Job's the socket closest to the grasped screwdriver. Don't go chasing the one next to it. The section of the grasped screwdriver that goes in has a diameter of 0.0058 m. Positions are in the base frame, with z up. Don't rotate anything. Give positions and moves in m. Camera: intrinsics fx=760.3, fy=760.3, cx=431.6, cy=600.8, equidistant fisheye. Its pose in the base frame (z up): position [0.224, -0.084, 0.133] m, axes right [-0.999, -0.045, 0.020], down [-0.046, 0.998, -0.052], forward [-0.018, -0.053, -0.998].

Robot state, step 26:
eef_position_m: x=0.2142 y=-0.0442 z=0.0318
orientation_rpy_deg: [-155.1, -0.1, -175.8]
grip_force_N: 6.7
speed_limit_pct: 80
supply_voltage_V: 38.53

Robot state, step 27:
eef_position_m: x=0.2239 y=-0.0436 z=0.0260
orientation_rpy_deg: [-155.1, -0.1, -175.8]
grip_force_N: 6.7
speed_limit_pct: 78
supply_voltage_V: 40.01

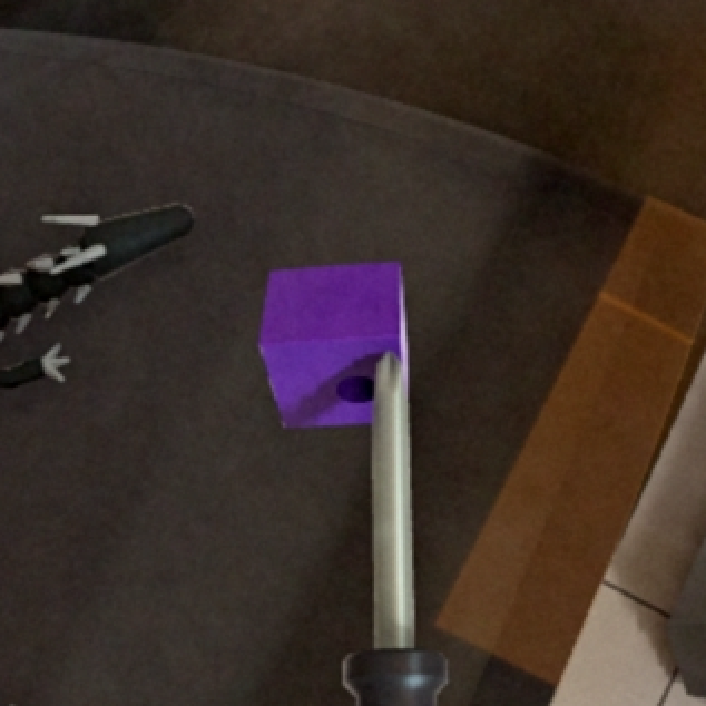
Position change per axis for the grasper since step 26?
x=0.0097 y=0.0006 z=-0.0058
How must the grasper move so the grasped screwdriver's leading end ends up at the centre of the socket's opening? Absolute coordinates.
x=0.2298 y=-0.0398 z=0.0168
